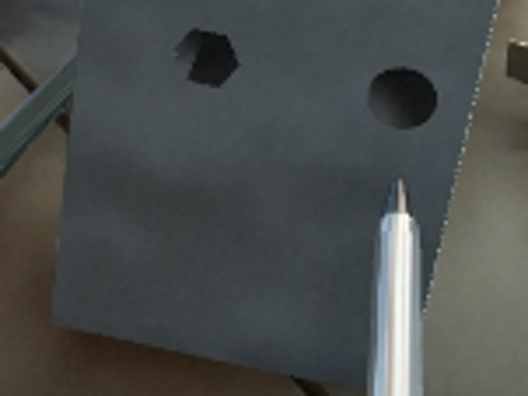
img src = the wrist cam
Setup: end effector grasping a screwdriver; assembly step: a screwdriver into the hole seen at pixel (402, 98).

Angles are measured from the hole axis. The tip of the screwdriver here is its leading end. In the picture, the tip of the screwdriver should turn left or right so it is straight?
right
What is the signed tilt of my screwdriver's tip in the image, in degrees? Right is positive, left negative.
-4°
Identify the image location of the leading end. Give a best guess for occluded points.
(398, 183)
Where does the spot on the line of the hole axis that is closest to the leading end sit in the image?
(400, 112)
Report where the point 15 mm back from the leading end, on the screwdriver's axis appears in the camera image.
(397, 289)
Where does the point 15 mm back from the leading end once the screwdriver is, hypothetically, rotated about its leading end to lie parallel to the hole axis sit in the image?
(385, 286)
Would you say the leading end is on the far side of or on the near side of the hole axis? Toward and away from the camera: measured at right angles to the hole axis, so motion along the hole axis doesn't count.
far side
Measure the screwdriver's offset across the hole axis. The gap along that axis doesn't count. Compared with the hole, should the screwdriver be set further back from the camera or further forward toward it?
Further forward
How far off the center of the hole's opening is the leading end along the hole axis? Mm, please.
3 mm
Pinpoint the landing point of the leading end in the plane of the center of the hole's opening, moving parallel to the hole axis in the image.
(399, 168)
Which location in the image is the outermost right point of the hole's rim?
(437, 103)
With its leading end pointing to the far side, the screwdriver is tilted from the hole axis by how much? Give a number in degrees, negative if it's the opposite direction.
-1
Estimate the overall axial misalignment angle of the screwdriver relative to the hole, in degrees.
4
